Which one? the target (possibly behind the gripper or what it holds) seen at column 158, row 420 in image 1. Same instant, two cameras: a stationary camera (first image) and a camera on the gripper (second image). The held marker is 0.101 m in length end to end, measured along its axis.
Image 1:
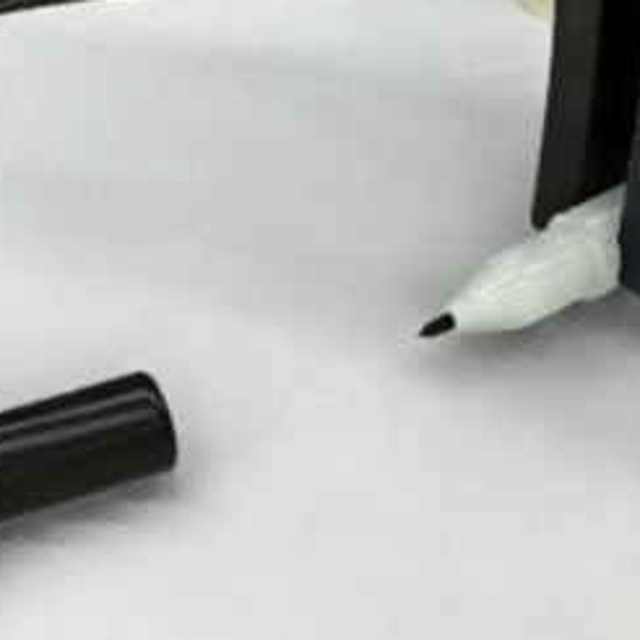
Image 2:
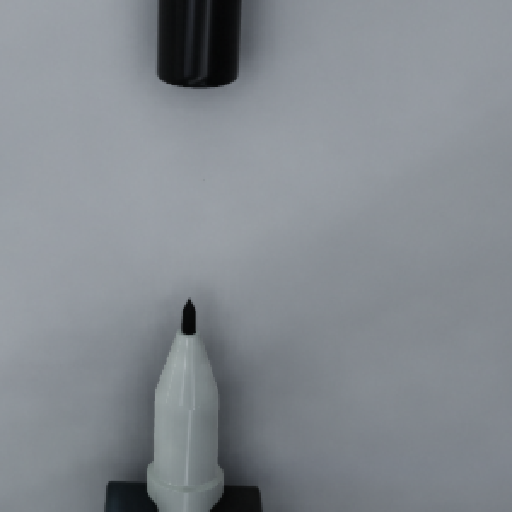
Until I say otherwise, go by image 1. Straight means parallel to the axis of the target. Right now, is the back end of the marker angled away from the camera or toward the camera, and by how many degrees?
Toward the camera, 5 degrees
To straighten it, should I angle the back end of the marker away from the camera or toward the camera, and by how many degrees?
Away from the camera, 5 degrees
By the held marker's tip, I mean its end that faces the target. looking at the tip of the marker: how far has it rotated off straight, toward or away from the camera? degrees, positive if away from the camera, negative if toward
+5°
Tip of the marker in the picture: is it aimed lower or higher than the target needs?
lower
